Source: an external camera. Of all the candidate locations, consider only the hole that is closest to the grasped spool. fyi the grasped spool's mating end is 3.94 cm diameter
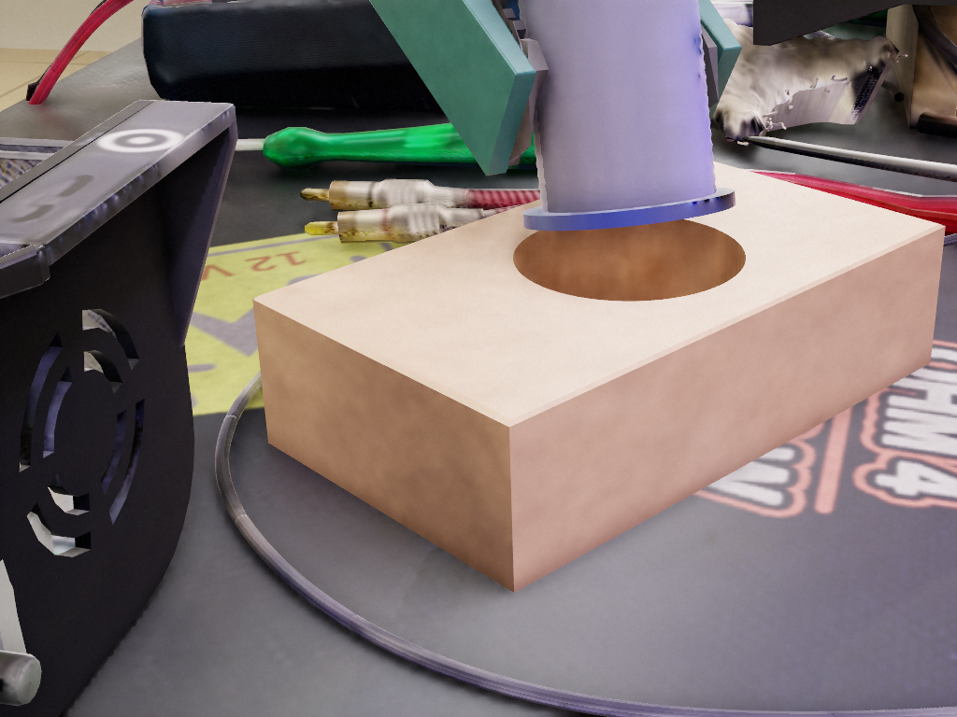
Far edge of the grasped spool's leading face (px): (631, 203)
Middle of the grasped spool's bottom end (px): (628, 214)
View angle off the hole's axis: 68°
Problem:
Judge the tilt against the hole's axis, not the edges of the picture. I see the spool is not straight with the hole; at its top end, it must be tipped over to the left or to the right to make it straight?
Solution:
It must be tipped to the right.
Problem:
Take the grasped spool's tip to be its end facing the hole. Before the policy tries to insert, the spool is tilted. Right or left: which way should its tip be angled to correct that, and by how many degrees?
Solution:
Left, 6 degrees
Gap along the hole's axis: 8.1 mm
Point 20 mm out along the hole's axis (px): (629, 152)
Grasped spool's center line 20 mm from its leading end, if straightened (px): (629, 109)
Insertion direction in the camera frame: [0.03, 0.90, 0.44]
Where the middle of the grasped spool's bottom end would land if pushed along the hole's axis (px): (628, 254)
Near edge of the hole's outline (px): (627, 301)
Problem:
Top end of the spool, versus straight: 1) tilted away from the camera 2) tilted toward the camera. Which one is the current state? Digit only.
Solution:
1
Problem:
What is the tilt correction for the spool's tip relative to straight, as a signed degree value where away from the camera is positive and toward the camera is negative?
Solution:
+14°
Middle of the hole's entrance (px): (628, 254)
